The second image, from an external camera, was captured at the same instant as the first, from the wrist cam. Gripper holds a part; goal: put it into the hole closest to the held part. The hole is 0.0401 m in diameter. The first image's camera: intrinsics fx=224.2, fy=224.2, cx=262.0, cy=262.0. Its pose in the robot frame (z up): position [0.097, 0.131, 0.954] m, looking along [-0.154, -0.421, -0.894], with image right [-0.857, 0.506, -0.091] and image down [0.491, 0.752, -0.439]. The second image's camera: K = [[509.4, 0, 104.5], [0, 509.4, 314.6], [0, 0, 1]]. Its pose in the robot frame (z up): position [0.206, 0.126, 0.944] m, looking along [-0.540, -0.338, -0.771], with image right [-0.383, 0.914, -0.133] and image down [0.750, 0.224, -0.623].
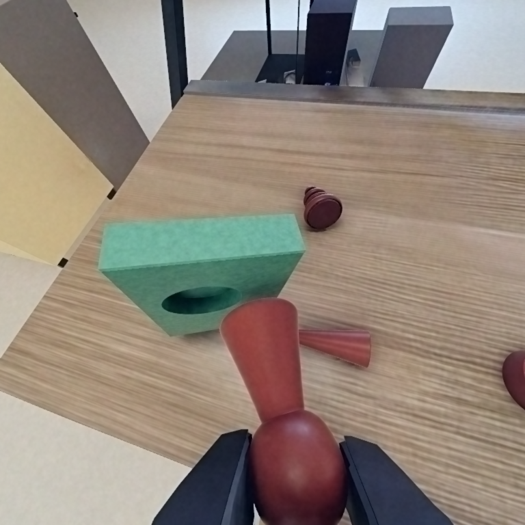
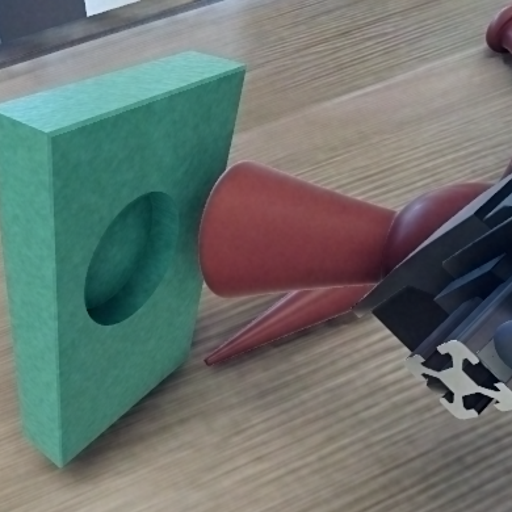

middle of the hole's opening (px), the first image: (203, 302)
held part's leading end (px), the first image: (258, 318)
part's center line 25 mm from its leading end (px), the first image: (272, 370)
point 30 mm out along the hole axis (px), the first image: (208, 364)
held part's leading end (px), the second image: (232, 230)
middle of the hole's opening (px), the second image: (135, 261)
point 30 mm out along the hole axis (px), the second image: (227, 311)
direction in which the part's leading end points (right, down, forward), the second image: [-0.73, -0.23, 0.65]
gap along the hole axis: 14.3 mm
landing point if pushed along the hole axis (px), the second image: (191, 212)
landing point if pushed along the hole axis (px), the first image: (253, 292)
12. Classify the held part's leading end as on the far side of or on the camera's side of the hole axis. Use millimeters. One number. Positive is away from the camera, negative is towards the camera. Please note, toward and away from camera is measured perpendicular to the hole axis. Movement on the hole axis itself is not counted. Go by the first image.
-3.6
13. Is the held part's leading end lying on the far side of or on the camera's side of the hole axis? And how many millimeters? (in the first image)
3.6 mm to the camera's side
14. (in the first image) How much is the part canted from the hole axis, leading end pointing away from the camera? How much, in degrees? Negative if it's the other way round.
16
